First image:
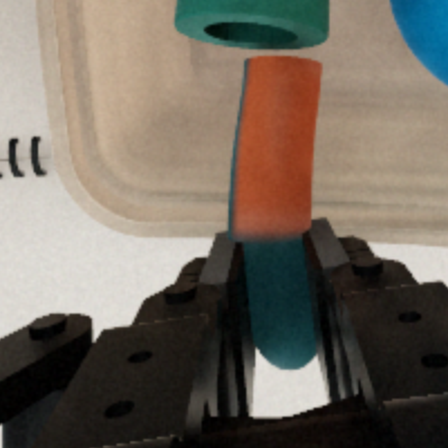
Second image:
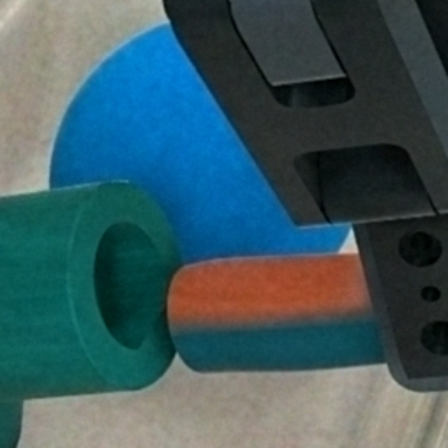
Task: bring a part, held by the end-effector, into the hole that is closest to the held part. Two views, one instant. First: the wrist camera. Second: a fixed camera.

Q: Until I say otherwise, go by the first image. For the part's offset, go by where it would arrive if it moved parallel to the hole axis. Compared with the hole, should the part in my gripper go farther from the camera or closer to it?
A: It should go closer to the camera.
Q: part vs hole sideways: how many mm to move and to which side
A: 8 mm, left
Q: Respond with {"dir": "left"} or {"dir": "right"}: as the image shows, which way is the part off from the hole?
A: {"dir": "right"}
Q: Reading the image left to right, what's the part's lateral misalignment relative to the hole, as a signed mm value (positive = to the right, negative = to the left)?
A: +8 mm
